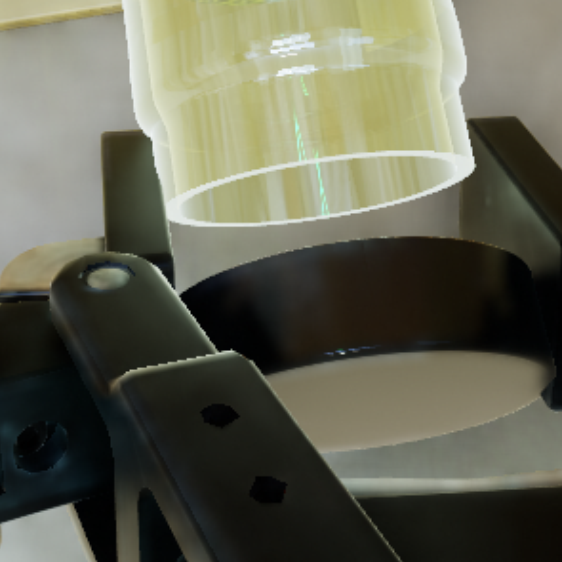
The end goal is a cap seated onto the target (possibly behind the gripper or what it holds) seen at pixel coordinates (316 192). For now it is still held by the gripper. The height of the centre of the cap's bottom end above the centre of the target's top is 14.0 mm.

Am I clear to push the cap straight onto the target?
No. Swing the cap's tail end 12 deg away from the viewer, pivoting on its leading end. Then guide it straight on.
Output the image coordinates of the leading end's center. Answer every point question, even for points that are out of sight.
[342, 306]
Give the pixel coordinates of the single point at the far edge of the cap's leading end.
[350, 357]
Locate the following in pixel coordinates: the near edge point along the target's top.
[309, 159]
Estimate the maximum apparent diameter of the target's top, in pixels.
318 px
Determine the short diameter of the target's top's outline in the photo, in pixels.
60 px
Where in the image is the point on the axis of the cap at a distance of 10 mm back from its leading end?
[357, 390]
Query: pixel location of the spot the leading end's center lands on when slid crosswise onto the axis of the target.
[336, 307]
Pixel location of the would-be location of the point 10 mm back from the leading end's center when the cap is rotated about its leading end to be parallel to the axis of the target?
[357, 393]
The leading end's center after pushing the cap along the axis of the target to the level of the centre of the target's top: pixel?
[321, 191]
